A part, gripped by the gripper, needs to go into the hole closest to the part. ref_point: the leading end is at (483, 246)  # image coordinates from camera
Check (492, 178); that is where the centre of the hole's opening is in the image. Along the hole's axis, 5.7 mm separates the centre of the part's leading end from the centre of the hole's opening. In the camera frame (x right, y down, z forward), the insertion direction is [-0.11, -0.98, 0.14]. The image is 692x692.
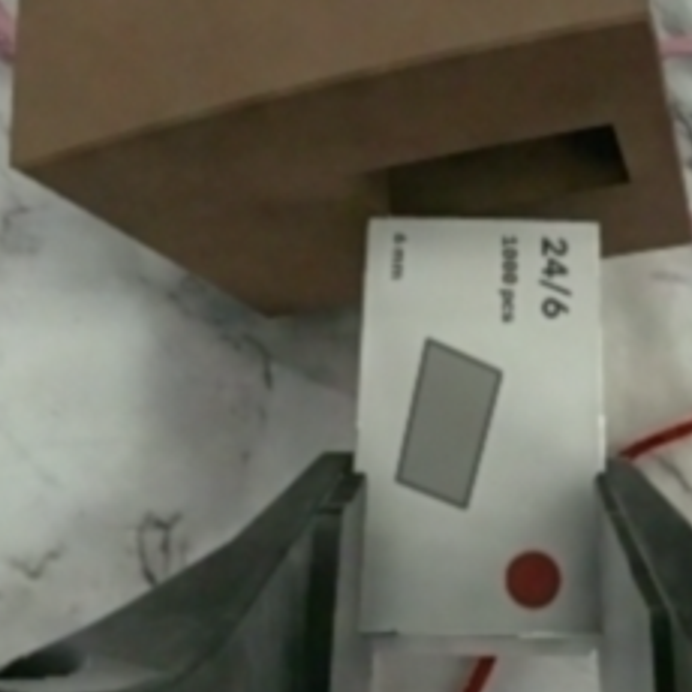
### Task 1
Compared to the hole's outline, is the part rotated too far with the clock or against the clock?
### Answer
with

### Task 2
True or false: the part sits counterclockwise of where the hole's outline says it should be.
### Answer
False.

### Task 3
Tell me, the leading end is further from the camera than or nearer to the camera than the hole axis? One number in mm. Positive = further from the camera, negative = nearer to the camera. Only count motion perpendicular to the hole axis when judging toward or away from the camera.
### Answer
10.4

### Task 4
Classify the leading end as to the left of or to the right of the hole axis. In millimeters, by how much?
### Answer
Left, 2.2 mm

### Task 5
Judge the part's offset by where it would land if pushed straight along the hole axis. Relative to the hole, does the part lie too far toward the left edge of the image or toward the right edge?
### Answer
It lies too far toward the left edge.
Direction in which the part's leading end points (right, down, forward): [0.02, -0.96, 0.29]
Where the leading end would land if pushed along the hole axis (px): (478, 208)
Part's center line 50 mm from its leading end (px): (476, 608)
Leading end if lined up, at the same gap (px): (496, 218)
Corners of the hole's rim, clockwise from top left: (340, 176), (612, 123), (631, 182), (389, 226)

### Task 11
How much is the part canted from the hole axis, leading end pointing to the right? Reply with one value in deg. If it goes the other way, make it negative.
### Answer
6.6

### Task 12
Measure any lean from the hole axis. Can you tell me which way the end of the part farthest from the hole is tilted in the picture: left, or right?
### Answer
Left

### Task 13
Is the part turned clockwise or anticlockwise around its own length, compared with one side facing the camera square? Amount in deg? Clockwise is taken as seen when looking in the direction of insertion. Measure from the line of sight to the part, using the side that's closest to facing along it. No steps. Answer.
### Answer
Clockwise, 0.4 degrees

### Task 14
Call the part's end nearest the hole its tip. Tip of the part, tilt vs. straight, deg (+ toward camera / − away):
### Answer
-9.3°

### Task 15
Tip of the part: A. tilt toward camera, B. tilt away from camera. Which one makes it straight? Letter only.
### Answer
A
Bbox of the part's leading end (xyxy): [369, 216, 599, 276]
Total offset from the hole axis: 10.6 mm
